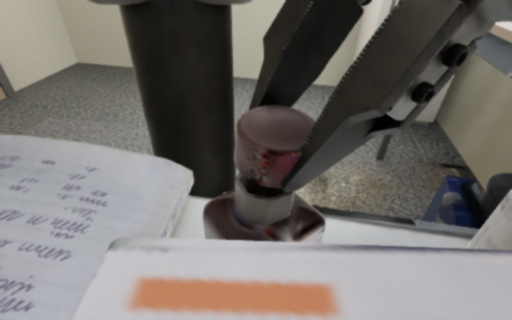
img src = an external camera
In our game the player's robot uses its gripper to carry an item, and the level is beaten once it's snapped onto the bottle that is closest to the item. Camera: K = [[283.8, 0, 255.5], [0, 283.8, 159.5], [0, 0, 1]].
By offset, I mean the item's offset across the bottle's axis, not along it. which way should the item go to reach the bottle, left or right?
left
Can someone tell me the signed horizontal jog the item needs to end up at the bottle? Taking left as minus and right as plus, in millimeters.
-2 mm
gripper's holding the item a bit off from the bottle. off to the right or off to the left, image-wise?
to the right
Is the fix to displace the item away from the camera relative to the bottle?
No
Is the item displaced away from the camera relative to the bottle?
Yes
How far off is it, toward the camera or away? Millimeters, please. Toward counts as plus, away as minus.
-2 mm
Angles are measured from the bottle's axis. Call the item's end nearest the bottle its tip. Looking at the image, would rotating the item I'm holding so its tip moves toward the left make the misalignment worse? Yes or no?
Yes
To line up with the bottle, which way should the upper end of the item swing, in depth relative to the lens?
Away from the lens
